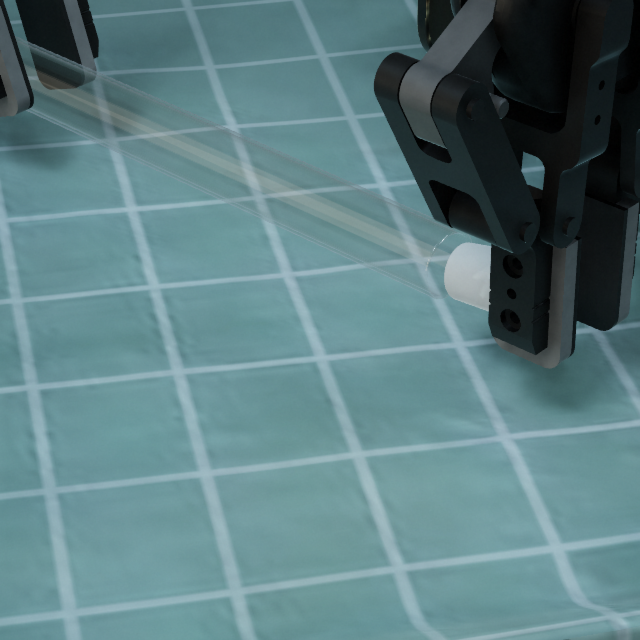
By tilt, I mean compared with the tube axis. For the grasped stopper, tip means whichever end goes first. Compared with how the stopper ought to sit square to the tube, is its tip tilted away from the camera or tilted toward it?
Away from the camera

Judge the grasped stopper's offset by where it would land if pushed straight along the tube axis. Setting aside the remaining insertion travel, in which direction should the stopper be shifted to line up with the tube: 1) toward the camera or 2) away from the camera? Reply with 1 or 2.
1

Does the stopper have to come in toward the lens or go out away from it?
in

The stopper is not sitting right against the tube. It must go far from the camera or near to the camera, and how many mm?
Near to the camera, by 2.9 mm.

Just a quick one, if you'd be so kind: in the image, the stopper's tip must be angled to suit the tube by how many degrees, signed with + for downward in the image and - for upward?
-7°

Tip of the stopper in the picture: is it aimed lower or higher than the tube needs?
lower

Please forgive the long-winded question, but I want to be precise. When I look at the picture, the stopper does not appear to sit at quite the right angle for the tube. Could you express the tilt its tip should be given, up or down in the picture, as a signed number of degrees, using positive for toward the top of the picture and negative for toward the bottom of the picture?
+7°
